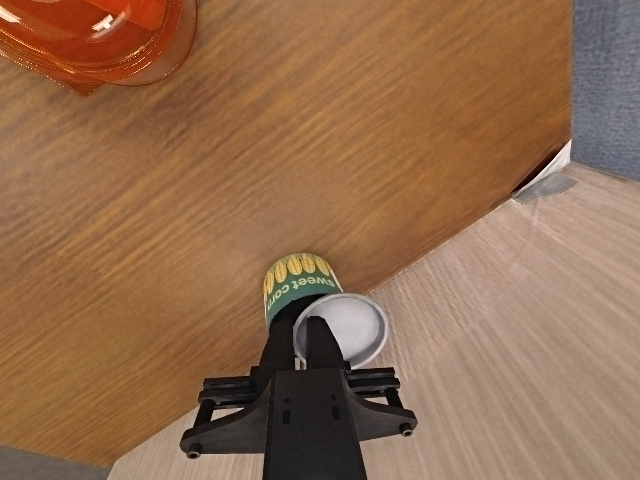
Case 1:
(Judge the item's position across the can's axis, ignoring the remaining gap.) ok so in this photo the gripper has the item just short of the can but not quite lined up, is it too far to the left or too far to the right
too far to the right
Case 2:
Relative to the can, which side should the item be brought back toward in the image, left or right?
Left
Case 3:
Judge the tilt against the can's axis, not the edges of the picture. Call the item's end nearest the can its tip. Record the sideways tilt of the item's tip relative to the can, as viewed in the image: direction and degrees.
Right, 5°
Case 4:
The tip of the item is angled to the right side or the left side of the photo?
It is angled to the right side.
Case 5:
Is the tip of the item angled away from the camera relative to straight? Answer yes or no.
yes
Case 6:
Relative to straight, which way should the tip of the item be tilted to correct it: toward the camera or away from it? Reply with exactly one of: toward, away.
toward
